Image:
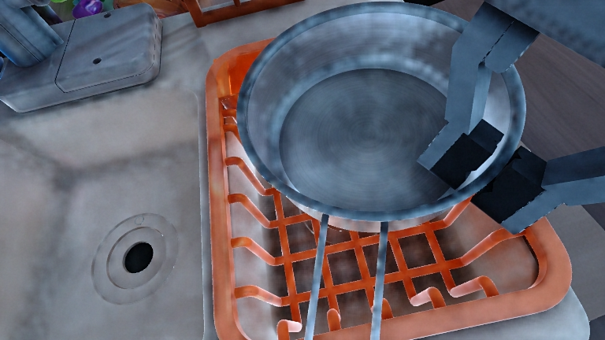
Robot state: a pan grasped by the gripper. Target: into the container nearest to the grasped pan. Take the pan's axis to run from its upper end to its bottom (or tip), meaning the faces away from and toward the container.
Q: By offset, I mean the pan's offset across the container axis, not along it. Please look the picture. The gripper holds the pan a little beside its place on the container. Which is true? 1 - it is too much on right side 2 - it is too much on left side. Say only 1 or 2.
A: 1
